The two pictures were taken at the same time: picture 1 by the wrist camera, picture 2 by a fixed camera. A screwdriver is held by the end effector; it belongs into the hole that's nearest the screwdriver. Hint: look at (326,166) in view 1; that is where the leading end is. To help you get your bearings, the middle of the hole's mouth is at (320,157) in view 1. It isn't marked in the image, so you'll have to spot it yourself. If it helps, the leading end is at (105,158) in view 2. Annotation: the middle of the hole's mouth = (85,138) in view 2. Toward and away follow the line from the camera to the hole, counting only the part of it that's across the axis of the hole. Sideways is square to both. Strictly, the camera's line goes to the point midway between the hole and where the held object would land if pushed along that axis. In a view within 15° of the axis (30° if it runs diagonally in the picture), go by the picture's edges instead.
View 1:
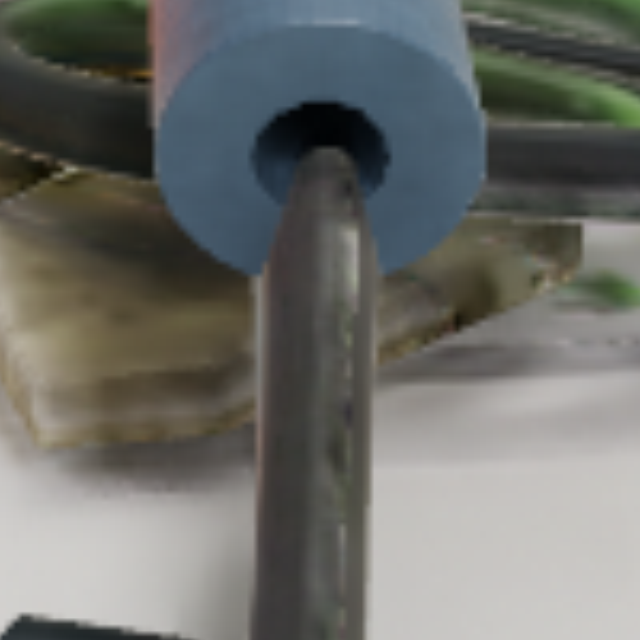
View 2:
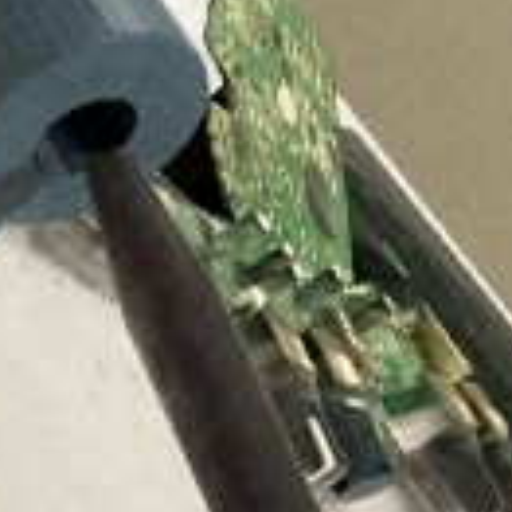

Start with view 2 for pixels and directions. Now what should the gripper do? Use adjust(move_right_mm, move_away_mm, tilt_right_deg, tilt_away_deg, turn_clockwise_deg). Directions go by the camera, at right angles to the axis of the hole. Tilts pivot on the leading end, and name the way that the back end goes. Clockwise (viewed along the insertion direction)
adjust(-0.5, -0.1, 7, 2, 0)

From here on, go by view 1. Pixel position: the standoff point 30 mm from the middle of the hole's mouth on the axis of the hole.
(345,386)

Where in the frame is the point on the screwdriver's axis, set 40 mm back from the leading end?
(307,553)

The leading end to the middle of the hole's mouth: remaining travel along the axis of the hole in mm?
2.3 mm

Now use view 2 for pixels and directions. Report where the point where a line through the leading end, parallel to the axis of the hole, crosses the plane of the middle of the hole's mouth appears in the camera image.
(91,135)

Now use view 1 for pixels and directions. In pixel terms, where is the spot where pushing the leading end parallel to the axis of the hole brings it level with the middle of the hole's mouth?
(324,151)
